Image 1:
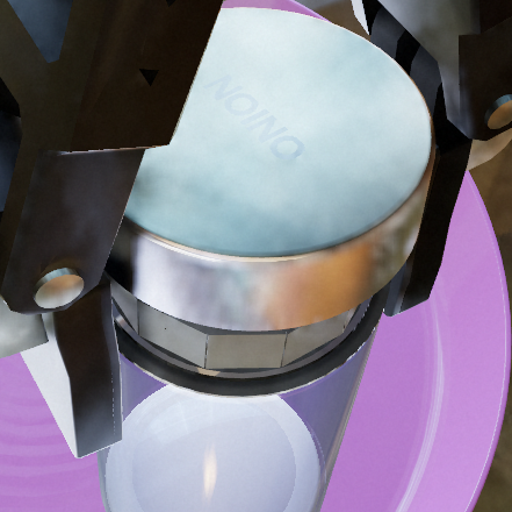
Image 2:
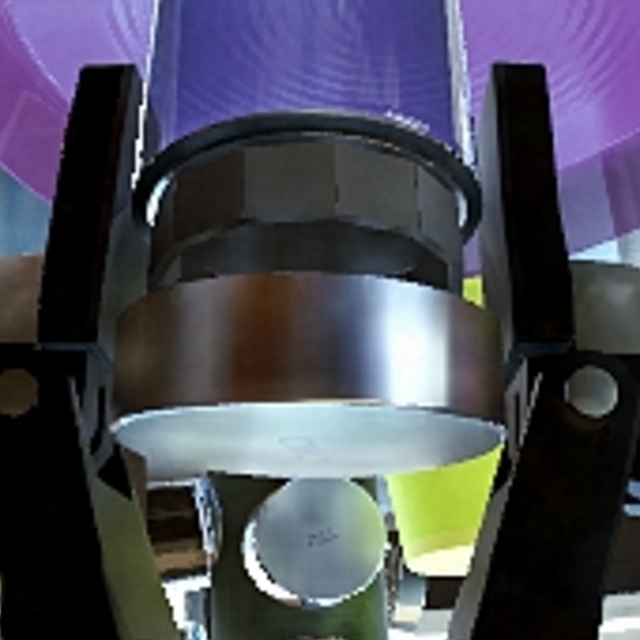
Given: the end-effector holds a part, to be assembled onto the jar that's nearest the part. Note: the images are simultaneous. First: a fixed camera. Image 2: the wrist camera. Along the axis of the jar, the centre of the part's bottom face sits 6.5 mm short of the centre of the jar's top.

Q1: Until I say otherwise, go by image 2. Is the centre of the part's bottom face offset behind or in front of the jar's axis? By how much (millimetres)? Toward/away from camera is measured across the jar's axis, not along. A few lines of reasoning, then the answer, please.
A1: Image 2: leading end at x=308, y=339, jar at x=308, y=293
Image 1: leading end at x=251, y=192, jar at x=242, y=212
Let g be the gap along the axis, d the offset away from image 2's camera, and s the offset to the right in image 2
s ≈ 0.0 mm
In image 2 it looks 5.1 mm out along the axis: 0.9 g + 0.44 d = 5.1
In image 1 it looks 0.8 mm across the axis (right is positive): -0.52 d - 0.86 s = 0.8
Solving: g = 6.4 mm, d = -1.5 mm
So: 1.5 mm in front
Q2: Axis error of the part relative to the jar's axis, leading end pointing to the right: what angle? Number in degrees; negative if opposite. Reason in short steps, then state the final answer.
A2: Leading end at x=308, y=339
10 mm back along its center line: x=308, y=425
If it were straight, that would be at x=310, y=422
The difference has a component of 2.3 px to the left
At about 9.16 px/mm, that's 2.3 / 9.16 = 0.3 mm
Its tail end leans asin(0.3 / 10) = 2° that way, so its leading end points to the right
So: 2
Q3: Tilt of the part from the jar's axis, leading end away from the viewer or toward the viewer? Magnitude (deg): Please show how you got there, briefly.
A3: If it were straight, the part would be seen about 66° from end-on
It's seen about 73° from end-on
Its tail end leans 73 - 66 = 7° away from the viewer, so its leading end points toward the viewer
So: 7° toward
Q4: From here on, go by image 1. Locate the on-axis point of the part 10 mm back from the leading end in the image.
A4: x=254, y=135
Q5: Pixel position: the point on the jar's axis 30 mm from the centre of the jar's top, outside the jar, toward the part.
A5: x=259, y=57
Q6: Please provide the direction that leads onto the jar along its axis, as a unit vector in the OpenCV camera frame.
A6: [-0.12, 0.57, 0.81]
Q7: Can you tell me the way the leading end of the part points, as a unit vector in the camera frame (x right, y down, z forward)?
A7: [-0.09, 0.66, 0.74]
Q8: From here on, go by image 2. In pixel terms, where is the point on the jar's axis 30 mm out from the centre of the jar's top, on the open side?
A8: x=313, y=546
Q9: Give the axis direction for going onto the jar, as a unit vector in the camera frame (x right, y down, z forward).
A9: [-0.06, -0.82, 0.56]
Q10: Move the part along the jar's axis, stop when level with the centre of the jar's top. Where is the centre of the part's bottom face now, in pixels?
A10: x=308, y=287
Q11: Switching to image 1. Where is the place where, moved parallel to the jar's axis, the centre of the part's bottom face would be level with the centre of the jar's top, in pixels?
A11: x=247, y=221
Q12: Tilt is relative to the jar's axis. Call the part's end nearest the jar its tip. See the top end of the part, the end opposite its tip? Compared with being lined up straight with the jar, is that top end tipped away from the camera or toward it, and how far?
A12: Away from the camera, 7 degrees.
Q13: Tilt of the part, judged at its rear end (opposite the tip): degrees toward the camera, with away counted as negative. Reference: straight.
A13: -7°
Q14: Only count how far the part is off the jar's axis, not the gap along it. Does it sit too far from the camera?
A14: No.
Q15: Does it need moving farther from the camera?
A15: Yes.
